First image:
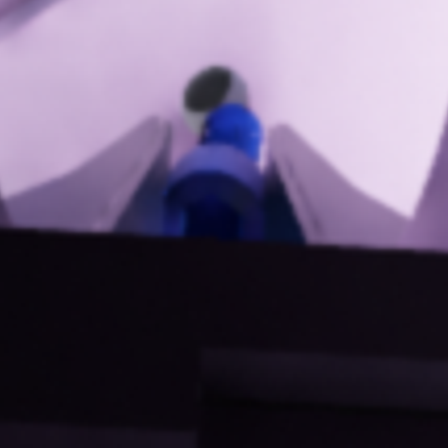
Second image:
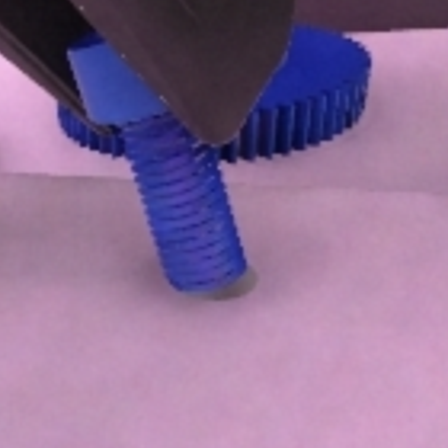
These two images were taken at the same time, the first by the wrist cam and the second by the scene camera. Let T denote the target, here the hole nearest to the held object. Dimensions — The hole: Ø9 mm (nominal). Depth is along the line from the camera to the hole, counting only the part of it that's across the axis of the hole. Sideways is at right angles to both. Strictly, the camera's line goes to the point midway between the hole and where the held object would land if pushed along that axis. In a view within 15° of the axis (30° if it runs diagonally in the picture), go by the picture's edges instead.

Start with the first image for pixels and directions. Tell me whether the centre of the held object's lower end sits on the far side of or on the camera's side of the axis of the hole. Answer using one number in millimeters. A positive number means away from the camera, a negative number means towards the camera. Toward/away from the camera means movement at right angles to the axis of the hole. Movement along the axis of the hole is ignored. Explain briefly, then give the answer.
The first image: leading end at [232, 134], hole at [216, 102]
The second image: leading end at [205, 272], hole at [211, 274]
Let g be the gap along the axis, d the offset away from the first image's camera, and s the offset to the right in the first image
s ≈ -0.4 mm
In the first image it looks 4.4 mm out along the axis: 0.28 g + 0.96 d = 4.4
In the second image it looks 0.2 mm out along the axis: 0.82 g - 0.57 d - 0.03 s = 0.2
Solving: g = 2.8 mm, d = 3.8 mm
Answer: +3.8

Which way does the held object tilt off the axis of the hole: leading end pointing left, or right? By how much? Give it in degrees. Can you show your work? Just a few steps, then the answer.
Leading end at [232, 134]
20 mm back along its center line: [216, 199]
If it were straight, that would be at [261, 182]
The difference has a component of 48.6 px left
At about 8.96 px/mm, that's 48.6 / 8.96 = 5.4 mm
Its rear end leans asin(5.4 / 20) = 16° that way, so its leading end points right
Answer: Right, 16°

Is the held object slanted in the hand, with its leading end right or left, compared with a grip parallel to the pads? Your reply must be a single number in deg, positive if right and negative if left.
+5

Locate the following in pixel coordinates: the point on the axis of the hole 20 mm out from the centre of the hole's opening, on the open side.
[242, 145]

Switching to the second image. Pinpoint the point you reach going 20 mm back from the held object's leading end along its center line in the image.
[152, 100]

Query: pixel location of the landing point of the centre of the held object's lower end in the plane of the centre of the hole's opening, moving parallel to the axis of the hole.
[205, 293]

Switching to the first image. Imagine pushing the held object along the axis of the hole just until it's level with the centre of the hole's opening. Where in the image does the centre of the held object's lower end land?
[228, 128]
